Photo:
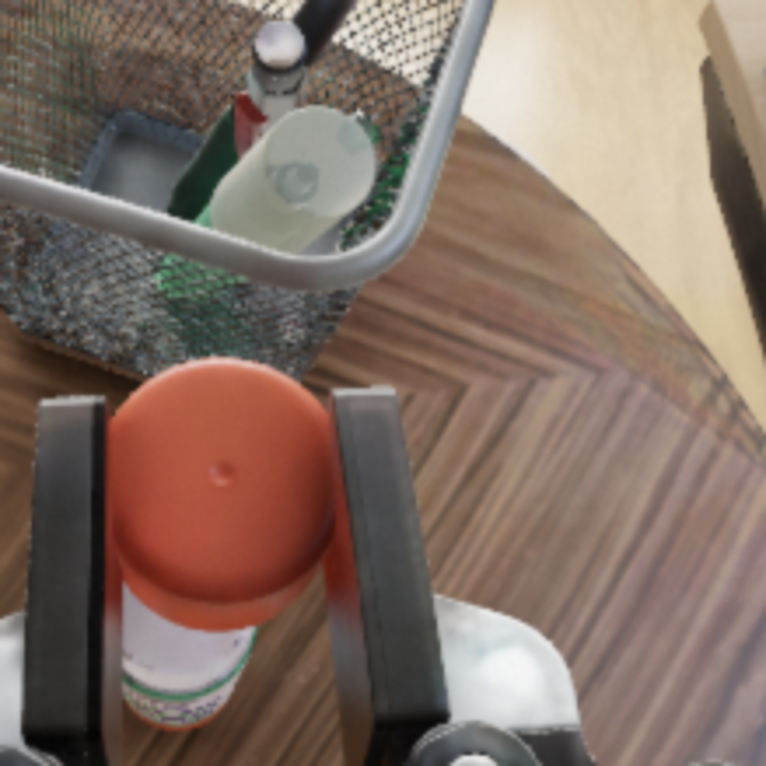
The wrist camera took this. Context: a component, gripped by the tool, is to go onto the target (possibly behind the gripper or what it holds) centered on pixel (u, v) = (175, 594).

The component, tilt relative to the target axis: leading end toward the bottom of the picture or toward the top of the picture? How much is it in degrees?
up, 1°
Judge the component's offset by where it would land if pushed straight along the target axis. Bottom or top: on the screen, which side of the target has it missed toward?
top
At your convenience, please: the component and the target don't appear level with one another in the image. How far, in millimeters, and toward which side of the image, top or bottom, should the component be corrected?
Toward the bottom, 3 mm
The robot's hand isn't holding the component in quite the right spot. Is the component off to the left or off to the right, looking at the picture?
It's off to the right.
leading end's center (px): (217,522)
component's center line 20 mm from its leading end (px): (222,477)
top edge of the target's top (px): (175,514)
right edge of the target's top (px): (257,594)
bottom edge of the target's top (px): (175,676)
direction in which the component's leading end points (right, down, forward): [0.00, 0.21, 0.98]
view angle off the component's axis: 13°
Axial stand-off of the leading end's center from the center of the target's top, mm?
Hard to tell when looking along the axis: roughly 19 to 37 mm. A look from the side would settle it.
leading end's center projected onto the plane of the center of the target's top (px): (210,573)
